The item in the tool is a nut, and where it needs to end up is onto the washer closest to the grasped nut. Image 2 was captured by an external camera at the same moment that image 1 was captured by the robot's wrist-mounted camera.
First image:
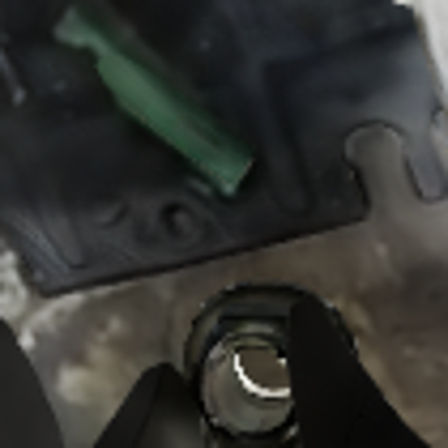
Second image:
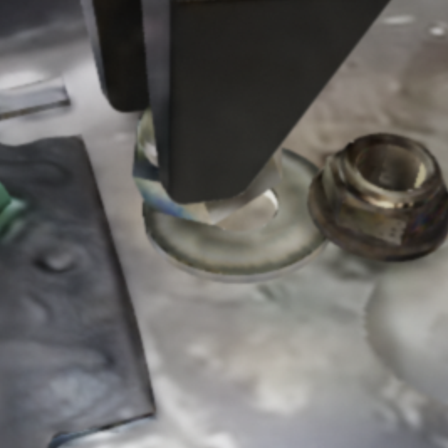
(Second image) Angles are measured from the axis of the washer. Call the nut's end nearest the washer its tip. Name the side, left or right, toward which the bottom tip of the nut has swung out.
right

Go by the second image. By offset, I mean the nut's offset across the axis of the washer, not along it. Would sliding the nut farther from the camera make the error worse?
Yes

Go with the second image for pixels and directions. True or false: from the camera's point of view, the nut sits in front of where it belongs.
False

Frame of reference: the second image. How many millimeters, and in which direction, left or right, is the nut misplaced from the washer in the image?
3.4 mm, left

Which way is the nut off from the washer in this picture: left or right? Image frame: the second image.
left
